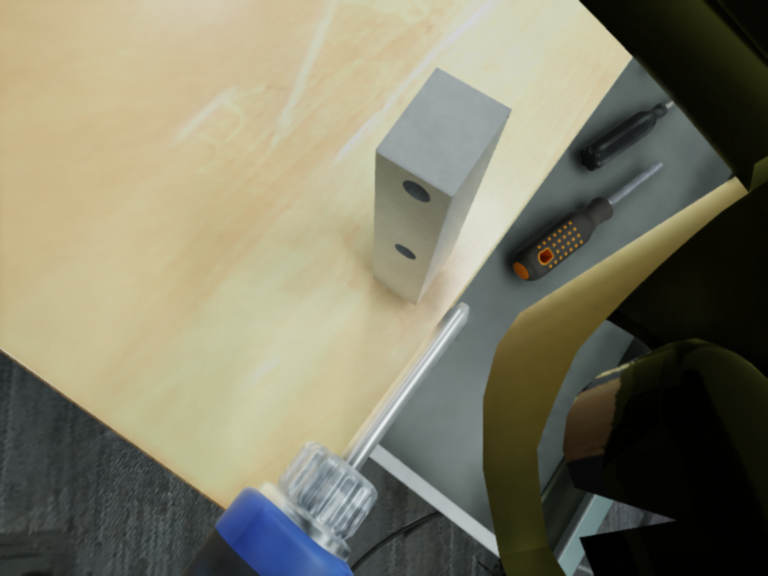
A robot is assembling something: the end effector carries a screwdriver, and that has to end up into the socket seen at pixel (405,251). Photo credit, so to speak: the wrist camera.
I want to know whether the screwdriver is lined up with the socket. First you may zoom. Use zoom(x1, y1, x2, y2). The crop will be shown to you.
zoom(380, 180, 590, 390)
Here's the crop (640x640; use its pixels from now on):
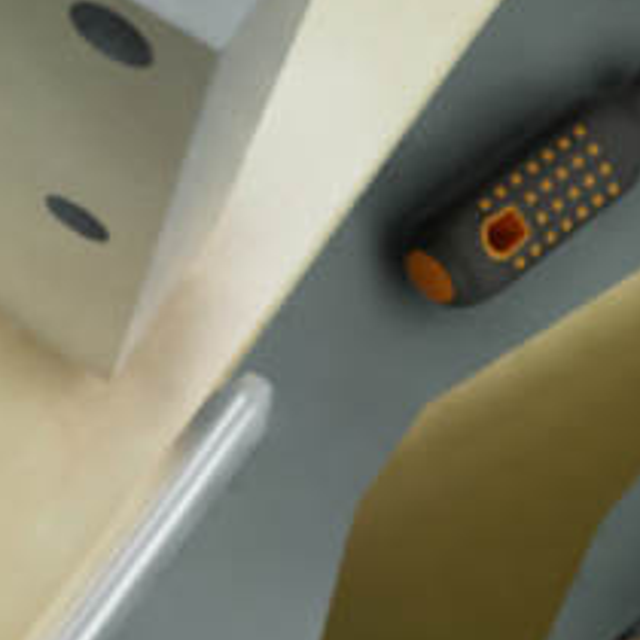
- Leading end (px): x=260, y=383
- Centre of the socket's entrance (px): x=77, y=219
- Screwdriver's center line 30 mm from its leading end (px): x=79, y=623
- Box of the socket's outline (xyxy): [45, 195, 109, 242]
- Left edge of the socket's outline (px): x=45, y=198
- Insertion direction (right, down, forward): [0.55, -0.80, 0.25]
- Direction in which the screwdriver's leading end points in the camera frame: [0.60, -0.73, 0.32]
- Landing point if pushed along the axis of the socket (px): x=277, y=356
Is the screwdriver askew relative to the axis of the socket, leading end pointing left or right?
Right
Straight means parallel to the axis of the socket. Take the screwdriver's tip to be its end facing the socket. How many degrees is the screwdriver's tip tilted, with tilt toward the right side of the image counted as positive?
5°
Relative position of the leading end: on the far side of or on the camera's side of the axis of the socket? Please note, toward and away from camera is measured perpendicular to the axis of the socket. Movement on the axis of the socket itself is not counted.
Far side
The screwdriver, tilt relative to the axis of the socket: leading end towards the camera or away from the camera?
Away
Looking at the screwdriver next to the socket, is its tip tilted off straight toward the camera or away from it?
Its tip is tilted off away from the camera.
